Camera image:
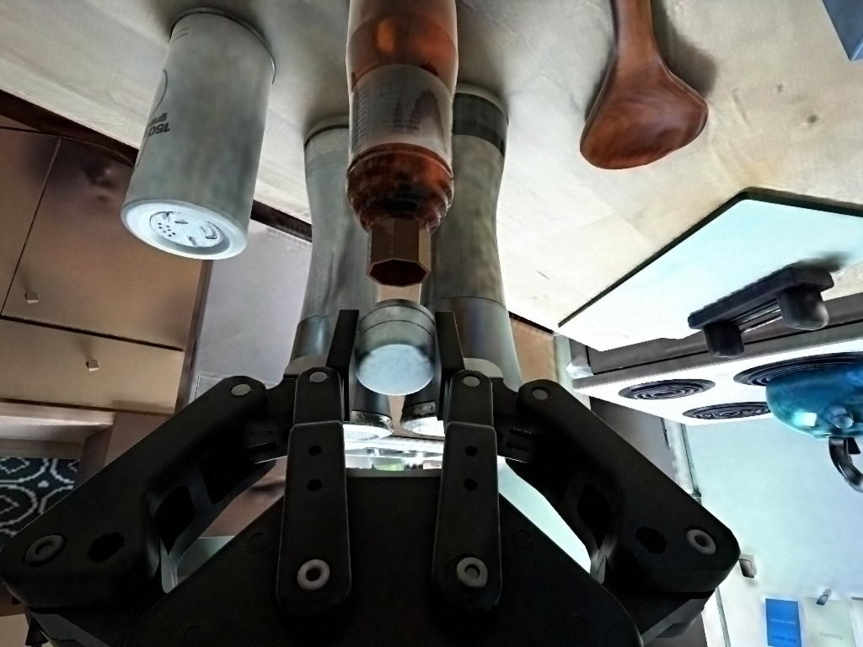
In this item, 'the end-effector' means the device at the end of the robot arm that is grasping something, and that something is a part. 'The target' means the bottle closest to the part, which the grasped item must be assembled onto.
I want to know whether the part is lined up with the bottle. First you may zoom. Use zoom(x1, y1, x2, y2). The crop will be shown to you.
zoom(280, 220, 480, 420)
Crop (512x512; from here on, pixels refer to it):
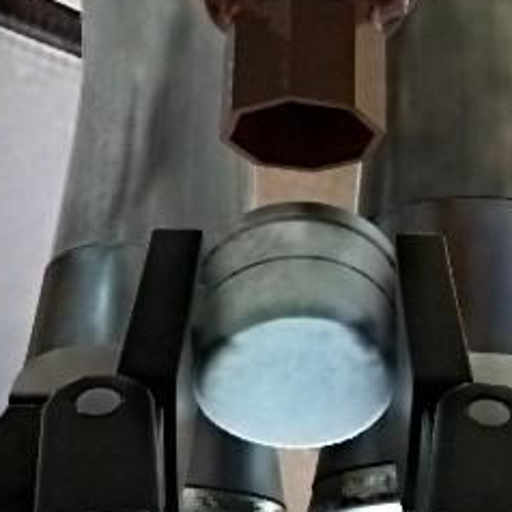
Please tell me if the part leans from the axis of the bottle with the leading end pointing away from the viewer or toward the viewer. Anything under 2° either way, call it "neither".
Away
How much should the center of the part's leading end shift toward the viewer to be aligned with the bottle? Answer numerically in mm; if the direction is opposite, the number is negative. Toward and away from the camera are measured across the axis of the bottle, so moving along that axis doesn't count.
+4.4
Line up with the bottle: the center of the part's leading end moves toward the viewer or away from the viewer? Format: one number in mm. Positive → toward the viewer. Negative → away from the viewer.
+4.4
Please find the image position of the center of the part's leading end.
(298, 279)
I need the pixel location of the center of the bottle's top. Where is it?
(302, 137)
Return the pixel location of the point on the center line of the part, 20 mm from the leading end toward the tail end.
(295, 383)
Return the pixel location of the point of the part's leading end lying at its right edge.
(401, 281)
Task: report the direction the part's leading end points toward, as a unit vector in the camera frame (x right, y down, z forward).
[-0.04, -0.67, 0.74]
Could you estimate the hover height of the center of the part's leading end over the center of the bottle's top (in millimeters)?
20.6 mm
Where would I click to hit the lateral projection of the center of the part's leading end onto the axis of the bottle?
(299, 268)
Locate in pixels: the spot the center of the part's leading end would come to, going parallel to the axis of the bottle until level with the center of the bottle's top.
(301, 150)
